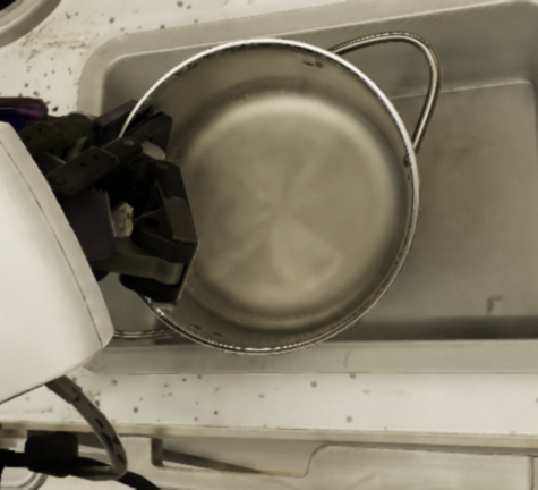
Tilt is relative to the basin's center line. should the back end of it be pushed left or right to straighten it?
left
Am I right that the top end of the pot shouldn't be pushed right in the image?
Yes
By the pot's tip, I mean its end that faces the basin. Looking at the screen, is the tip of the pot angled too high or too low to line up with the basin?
Too high
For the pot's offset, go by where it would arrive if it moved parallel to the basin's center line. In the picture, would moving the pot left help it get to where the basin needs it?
No
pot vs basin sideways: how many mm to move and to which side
10 mm, right
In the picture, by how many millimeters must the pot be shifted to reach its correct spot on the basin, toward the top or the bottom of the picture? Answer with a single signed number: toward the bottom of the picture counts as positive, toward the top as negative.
-19 mm
